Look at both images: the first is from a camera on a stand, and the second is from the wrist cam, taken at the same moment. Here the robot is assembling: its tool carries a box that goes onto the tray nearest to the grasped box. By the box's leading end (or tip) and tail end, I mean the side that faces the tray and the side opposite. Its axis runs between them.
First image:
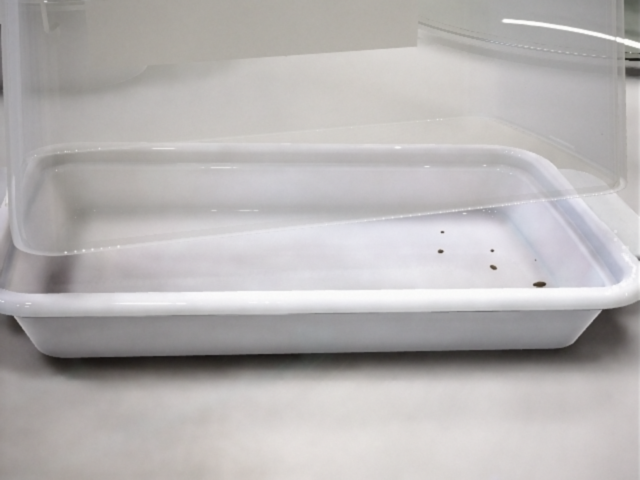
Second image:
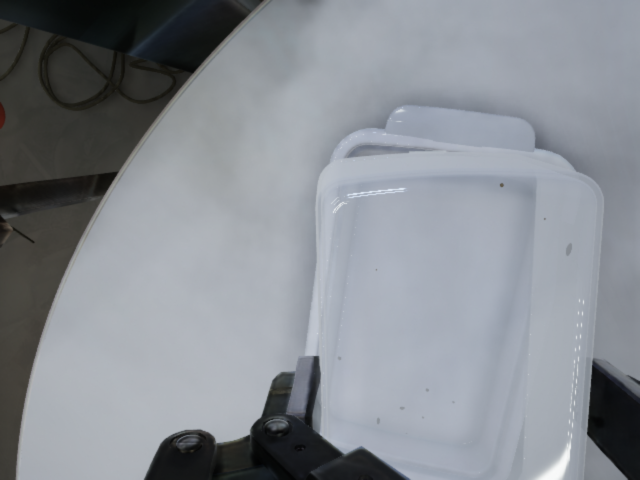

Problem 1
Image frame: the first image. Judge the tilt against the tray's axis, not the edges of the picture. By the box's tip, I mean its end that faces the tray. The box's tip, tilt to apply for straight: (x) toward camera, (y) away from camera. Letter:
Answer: y
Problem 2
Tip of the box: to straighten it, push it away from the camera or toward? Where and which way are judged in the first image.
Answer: Away
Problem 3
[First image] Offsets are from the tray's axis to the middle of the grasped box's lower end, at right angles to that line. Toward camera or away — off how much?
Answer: 1 mm away from the camera.
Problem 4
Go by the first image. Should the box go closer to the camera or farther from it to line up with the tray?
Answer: Closer
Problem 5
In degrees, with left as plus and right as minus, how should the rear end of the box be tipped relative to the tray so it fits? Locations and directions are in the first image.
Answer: -4.0°
